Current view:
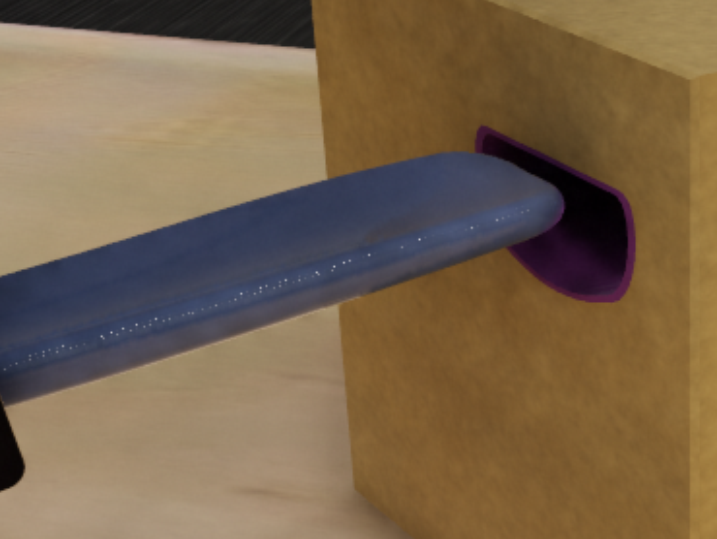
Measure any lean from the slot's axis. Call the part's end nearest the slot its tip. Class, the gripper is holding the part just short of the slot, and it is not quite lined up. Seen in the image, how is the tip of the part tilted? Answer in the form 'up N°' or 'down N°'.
up 5°
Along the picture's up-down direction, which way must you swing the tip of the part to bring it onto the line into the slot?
Downward
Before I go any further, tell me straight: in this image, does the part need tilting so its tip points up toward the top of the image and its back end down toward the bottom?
No
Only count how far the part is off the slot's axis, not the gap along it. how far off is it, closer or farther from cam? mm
closer, 2 mm
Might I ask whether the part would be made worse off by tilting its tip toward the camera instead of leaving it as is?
Yes
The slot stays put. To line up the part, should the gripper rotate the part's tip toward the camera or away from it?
Rotate the tip 3° away from the camera.
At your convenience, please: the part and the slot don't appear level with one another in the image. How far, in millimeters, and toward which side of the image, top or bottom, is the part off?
Toward the top, 3 mm
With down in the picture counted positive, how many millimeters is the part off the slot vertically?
-3 mm
